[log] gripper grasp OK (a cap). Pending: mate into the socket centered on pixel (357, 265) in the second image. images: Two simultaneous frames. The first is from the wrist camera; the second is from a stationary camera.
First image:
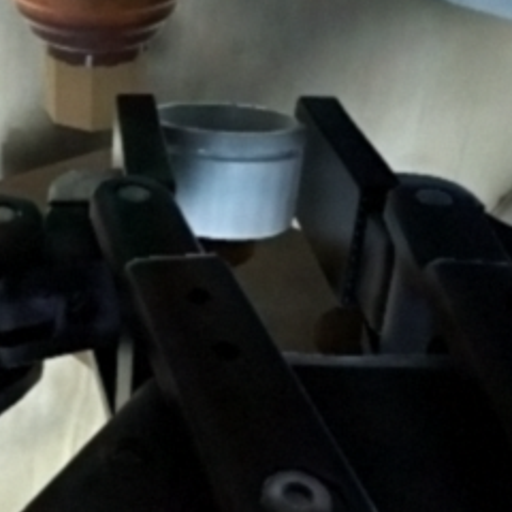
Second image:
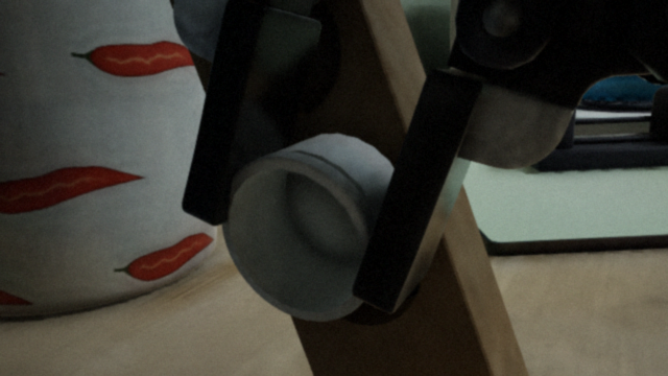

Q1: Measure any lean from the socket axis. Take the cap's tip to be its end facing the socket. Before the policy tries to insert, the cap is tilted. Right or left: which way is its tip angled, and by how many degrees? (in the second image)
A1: Right, 4 degrees
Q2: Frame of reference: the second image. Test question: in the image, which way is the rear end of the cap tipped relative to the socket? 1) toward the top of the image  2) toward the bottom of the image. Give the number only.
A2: 2
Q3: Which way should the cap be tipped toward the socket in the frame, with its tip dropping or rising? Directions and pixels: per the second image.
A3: dropping
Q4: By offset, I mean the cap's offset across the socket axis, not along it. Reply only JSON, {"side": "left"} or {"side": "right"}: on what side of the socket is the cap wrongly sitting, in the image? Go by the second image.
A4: {"side": "right"}
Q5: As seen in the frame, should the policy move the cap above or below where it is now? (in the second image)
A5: Below
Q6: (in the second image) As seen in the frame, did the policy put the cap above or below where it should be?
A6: Above
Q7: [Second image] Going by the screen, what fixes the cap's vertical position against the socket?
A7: Bring it lower
